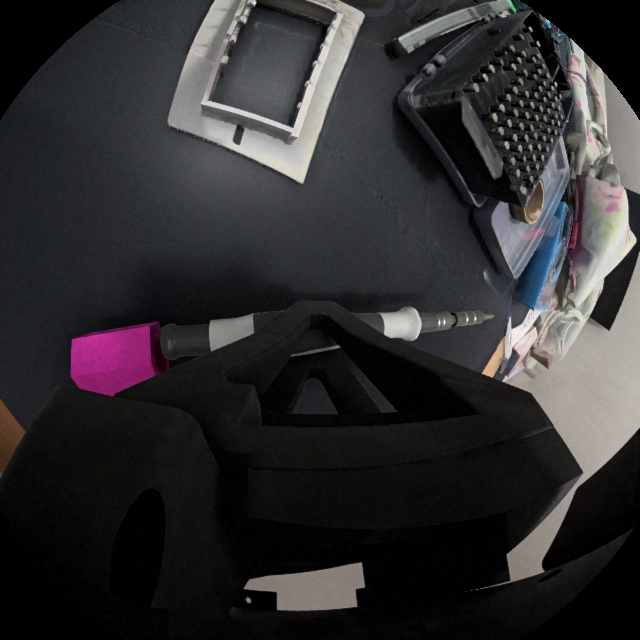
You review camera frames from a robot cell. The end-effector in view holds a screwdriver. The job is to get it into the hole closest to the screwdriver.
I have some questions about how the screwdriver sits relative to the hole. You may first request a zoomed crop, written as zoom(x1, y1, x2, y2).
zoom(80, 260, 250, 430)
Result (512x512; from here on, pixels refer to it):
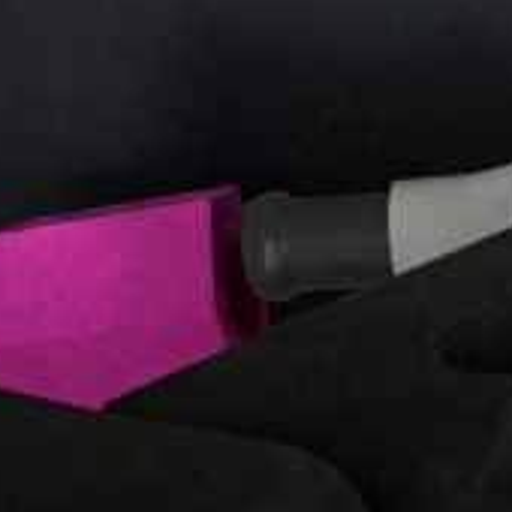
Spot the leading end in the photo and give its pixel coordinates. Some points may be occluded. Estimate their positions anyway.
[257, 247]
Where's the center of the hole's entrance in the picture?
[242, 286]
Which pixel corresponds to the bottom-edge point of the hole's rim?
[253, 350]
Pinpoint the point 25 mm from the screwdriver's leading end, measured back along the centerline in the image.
[451, 234]
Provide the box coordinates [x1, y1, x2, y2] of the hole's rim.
[222, 222, 260, 350]
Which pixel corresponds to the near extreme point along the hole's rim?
[224, 290]
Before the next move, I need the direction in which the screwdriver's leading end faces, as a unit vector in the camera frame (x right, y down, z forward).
[-0.96, 0.07, -0.26]
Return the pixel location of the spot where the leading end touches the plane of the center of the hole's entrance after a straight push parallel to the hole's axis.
[221, 252]
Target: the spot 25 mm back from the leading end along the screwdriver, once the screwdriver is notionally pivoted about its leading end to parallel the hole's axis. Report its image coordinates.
[449, 217]
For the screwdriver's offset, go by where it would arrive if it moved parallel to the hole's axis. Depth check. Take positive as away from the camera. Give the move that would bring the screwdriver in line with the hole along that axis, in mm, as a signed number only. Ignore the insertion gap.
+7.5
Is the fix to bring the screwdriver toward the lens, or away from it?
Away from the lens, 7.5 mm.
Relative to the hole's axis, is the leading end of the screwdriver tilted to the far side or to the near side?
Far side
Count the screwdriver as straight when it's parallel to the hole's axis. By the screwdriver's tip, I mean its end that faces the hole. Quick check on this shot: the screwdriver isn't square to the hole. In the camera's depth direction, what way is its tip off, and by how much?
Away from the camera, 5°
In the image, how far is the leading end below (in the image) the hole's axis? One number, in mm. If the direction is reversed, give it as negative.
-4.7
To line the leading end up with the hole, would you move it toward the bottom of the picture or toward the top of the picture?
Down
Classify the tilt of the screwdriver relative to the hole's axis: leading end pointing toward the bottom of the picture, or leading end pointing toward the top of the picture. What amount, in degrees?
Up, 5°
